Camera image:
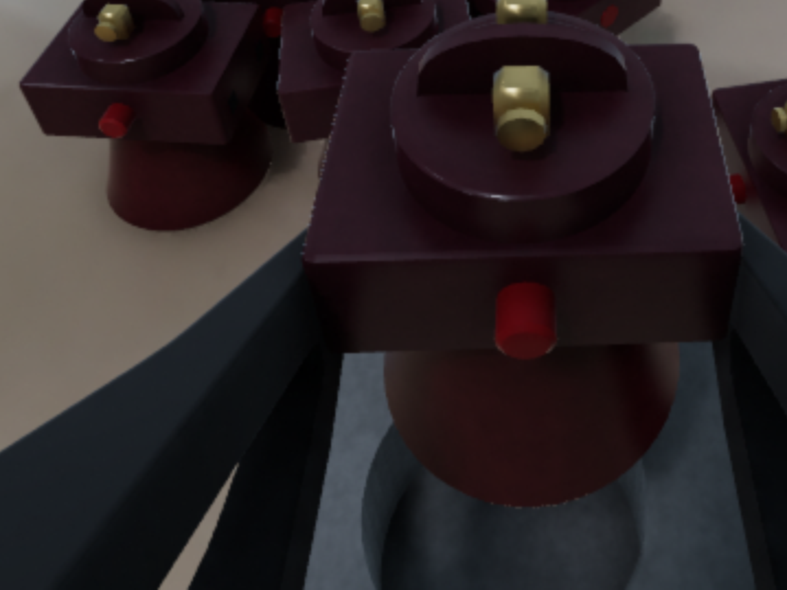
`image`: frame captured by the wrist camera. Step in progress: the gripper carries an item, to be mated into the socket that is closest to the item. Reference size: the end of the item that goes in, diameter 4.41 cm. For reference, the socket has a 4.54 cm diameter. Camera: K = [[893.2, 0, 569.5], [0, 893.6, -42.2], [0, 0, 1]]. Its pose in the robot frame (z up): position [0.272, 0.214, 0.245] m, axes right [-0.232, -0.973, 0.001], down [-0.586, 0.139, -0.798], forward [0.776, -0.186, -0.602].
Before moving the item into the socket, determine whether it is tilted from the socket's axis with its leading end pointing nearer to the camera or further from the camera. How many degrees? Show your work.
If it were straight, the item would be seen about 29° from end-on
It's seen about 30° from end-on
Its upper end leans 30 - 29 = 1° further from the camera, so its leading end points nearer to the camera
=> Nearer, 1°
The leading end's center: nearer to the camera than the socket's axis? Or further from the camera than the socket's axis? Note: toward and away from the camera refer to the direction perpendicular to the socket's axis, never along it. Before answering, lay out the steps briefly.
Leading end at (532, 350), socket at (505, 493)
Gap along the axis ≈ 25.8 mm
Pushed straight in, it lands at (536, 432)
Its miss has a component of 56.8 px further from the camera
Scale that way ≈ 6.38 px/mm
Offset = 56.8 / 6.38 = 8.9 mm
=> Further
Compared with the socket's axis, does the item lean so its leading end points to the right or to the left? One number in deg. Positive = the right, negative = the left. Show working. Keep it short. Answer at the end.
Leading end at (532, 350)
50 mm back along its center line: (524, 118)
If it were straight, that would be at (522, 123)
The difference has a component of 2.5 px to the right
At about 8.5 px/mm, that's 2.5 / 8.5 = 0.3 mm
Its upper end leans asin(0.3 / 50) = 0° that way
=> 0
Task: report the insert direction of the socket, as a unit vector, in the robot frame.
[0.00, 0.00, -1.00]
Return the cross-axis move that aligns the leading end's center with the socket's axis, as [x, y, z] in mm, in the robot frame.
[-8.2, 6.7, 0.0]
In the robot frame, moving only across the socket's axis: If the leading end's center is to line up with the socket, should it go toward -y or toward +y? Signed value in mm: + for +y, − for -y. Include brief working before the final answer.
Move to the right ≈ -5.7 mm, along [-0.12, -0.99, 0.00]
Move further from the camera ≈ -8.9 mm, along [0.99, -0.12, 0.00]
y: -5.7 × -0.99 + -8.9 × -0.12 = 6.7 mm
=> 6.7
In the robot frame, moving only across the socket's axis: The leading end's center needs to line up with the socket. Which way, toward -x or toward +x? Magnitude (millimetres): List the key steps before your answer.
Move to the right ≈ -5.7 mm, along [-0.12, -0.99, 0.00]
Move further from the camera ≈ -8.9 mm, along [0.99, -0.12, 0.00]
x: -5.7 × -0.12 + -8.9 × 0.99 = -8.1 mm
=> -x, 8.1 mm
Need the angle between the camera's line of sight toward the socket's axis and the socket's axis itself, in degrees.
22°
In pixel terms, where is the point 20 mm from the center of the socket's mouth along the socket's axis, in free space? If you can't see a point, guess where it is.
(499, 433)
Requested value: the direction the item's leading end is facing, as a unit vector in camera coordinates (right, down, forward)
[-0.01, 0.81, 0.59]
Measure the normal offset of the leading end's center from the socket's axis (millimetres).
10.6 mm
